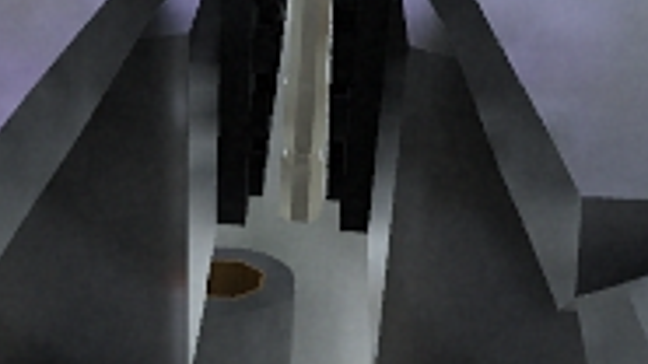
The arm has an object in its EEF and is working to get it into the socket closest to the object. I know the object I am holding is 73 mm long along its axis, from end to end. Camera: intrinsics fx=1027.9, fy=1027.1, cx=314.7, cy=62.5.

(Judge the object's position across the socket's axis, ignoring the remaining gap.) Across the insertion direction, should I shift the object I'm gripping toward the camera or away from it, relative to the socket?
I should shift it away from the camera.
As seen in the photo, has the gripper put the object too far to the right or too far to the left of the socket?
It has put it too far to the right.
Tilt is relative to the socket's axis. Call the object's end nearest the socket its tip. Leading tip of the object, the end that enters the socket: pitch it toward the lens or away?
Toward the lens
